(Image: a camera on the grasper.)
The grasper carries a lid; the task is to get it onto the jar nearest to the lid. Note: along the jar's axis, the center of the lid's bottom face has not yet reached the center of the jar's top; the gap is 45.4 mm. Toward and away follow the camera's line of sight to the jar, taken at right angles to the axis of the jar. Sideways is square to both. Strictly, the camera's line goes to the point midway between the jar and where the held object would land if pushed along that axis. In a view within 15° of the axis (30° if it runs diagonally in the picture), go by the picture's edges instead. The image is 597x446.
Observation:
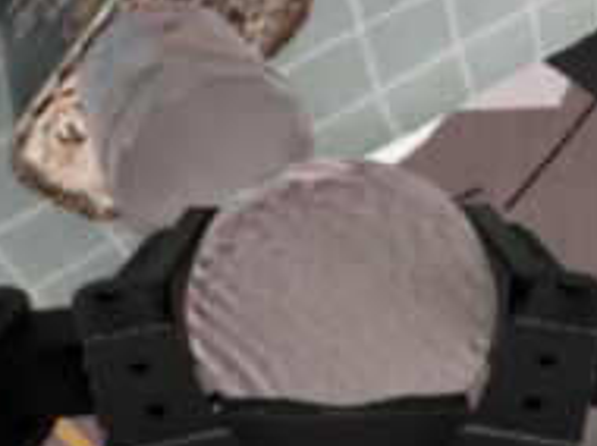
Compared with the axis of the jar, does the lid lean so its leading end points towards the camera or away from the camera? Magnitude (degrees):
25.6 degrees away

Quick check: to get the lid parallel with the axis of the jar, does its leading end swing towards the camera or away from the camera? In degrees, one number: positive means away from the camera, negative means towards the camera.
-25.6

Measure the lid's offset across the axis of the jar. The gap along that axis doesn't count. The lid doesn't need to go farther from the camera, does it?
No, it doesn't.

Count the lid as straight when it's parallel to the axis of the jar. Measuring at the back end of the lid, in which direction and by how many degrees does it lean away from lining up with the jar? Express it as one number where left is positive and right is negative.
+17.7°
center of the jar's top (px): (217, 171)
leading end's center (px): (340, 294)
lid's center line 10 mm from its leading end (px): (341, 323)
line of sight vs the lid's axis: 31.2 degrees
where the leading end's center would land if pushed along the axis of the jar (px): (248, 162)
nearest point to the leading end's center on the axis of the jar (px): (304, 307)
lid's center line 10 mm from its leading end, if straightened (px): (366, 330)
